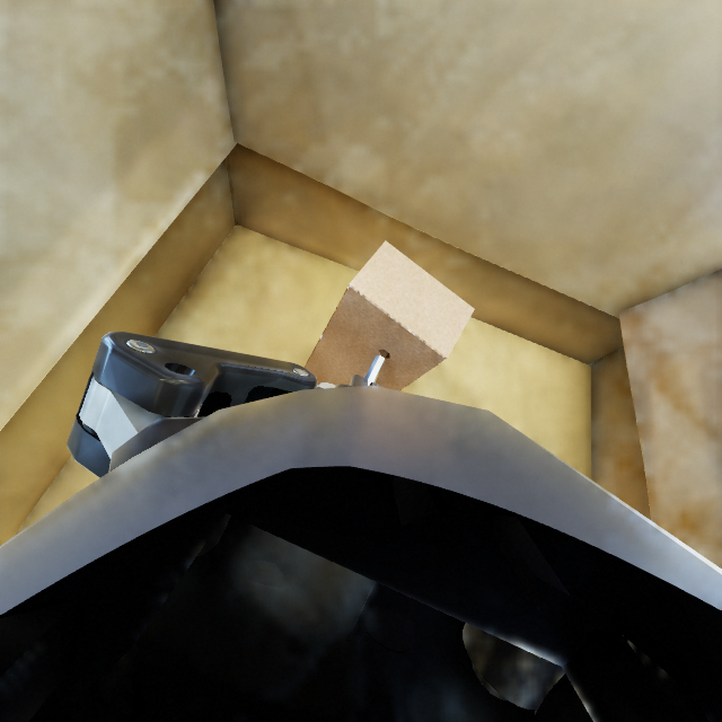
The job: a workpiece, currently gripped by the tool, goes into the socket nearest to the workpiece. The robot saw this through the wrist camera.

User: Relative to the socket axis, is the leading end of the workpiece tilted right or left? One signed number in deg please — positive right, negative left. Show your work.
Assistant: Leading end at (381, 357)
10 mm back along its center line: (372, 375)
If it were straight, that would be at (370, 373)
The difference has a component of 2.7 px right
At about 2.12 px/mm, that's 2.7 / 2.12 = 1.3 mm
Its rear end leans asin(1.3 / 10) = 7° that way, so its leading end points left
Answer: -7
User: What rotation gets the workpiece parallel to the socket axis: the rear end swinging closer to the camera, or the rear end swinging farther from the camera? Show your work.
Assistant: If it were straight, the workpiece would be seen about 59° from end-on
It's seen about 68° from end-on
Its rear end leans 68 - 59 = 9° farther from the camera, so its leading end points closer to the camera
Answer: closer
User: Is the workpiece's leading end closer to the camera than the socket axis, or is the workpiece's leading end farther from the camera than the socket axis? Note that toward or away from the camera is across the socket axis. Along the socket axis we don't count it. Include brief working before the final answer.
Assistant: Leading end at (381, 357), socket at (384, 353)
Gap along the axis ≈ 3.9 mm
Pushed straight in, it lands at (384, 352)
Its miss has a component of 1.7 px closer to the camera
Scale that way ≈ 1.07 px/mm
Offset = 1.7 / 1.07 = 1.6 mm
Answer: closer
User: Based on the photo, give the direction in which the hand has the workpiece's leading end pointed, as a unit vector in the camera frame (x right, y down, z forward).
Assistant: [0.43, -0.84, 0.35]
